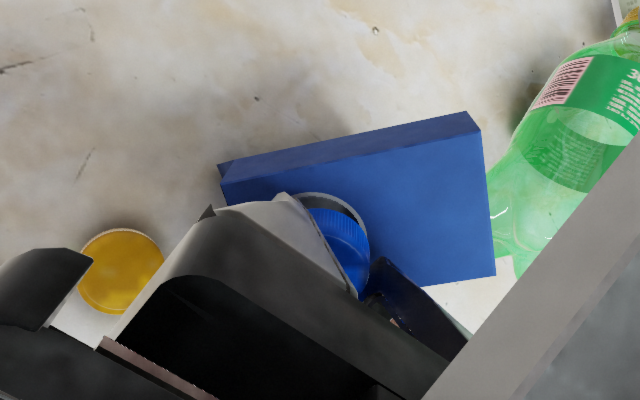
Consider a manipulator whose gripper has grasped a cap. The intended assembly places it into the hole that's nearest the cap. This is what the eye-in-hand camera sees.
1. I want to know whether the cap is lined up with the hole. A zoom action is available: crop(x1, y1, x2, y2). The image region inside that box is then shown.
crop(200, 150, 400, 350)
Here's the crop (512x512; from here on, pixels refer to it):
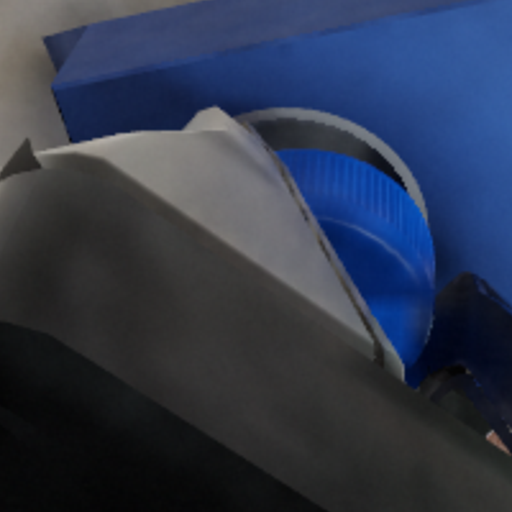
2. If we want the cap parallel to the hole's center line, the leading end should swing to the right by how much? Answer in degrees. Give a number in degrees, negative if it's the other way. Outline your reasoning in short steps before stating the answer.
Leading end at [306, 259]
10 mm back along its center line: [301, 310]
If it were straight, that would be at [299, 308]
The difference has a component of 2.3 px to the right
At about 9.15 px/mm, that's 2.3 / 9.15 = 0.3 mm
Its tail end leans asin(0.3 / 10) = 2° that way, so its leading end points to the left
=> 2
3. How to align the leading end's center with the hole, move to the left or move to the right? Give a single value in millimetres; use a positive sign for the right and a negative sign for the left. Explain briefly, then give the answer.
Leading end at [306, 259], hole at [291, 230]
Gap along the axis ≈ 6.9 mm
Pushed straight in, it lands at [310, 229]
Its miss has a component of 17.9 px to the right
Scale that way ≈ 8.21 px/mm
Offset = 17.9 / 8.21 = 2.2 mm
=> -2.2
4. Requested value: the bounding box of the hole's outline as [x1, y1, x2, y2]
[168, 118, 416, 333]
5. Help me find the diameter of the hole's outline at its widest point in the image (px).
248 px
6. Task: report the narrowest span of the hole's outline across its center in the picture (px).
212 px
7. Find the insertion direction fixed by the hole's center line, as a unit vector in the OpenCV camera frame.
[0.07, -0.44, 0.90]
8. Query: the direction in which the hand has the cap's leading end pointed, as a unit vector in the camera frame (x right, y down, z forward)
[0.05, -0.46, 0.89]
